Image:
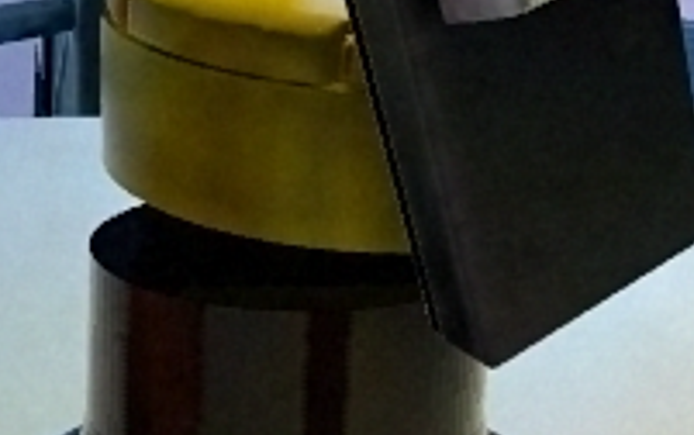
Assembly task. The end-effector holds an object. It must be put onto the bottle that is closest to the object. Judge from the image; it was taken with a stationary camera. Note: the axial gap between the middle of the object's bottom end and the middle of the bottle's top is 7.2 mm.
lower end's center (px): (359, 162)
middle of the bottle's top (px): (297, 242)
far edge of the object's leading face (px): (359, 95)
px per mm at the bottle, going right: 12.6
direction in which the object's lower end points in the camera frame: [-0.12, 0.96, 0.26]
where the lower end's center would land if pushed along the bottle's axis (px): (354, 248)
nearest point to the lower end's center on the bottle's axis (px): (301, 156)
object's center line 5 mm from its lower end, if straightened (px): (362, 101)
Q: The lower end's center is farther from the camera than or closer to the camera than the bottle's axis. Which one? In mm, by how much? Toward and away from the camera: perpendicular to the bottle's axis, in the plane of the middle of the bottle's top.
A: 1.1 mm closer
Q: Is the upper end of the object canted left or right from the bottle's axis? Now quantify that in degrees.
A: 2° right
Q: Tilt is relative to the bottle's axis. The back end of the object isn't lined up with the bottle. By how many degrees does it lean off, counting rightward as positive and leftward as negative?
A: +2°
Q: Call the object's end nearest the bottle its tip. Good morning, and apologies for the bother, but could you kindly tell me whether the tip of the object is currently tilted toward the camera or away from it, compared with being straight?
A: Away
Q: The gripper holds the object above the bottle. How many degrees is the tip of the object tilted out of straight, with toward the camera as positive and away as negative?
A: -3°
